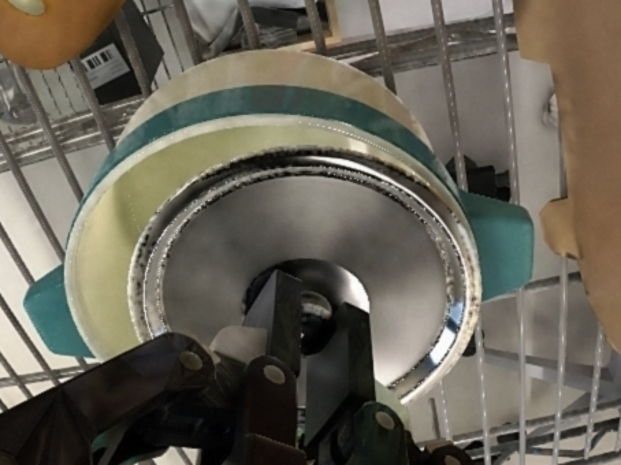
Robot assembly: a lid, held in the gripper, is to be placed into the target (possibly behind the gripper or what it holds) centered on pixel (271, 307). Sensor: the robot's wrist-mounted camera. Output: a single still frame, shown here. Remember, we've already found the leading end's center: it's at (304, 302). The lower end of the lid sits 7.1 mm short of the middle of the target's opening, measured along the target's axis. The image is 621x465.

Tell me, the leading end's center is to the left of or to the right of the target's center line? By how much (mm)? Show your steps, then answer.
Leading end at (304, 302), target at (271, 307)
Gap along the axis ≈ 7.1 mm
Pushed straight in, it lands at (304, 286)
Its miss has a component of 33.0 px to the right
Scale that way ≈ 3.41 px/mm
Offset = 33.0 / 3.41 = 9.7 mm
Final answer: right, 9.7 mm

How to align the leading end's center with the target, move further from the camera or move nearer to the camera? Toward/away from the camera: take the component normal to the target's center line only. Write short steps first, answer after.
Leading end at (304, 302), target at (271, 307)
Gap along the axis ≈ 7.1 mm
Pushed straight in, it lands at (304, 286)
Its miss has a component of 20.7 px nearer to the camera
Scale that way ≈ 2.54 px/mm
Offset = 20.7 / 2.54 = 8.1 mm
Final answer: further

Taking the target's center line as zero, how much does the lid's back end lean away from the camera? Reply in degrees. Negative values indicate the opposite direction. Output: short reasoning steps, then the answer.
Leading end at (304, 302)
10 mm back along its center line: (305, 325)
If it were straight, that would be at (305, 327)
The difference has a component of 2.5 px nearer to the camera
At about 2.65 px/mm, that's 2.5 / 2.65 = 0.9 mm
Its back end leans asin(0.9 / 10) = 5° that way, so its leading end points further from the camera
Final answer: -5
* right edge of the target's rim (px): (470, 305)
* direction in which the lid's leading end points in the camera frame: [-0.02, -0.55, 0.84]
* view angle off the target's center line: 43°
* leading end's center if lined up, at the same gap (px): (271, 323)
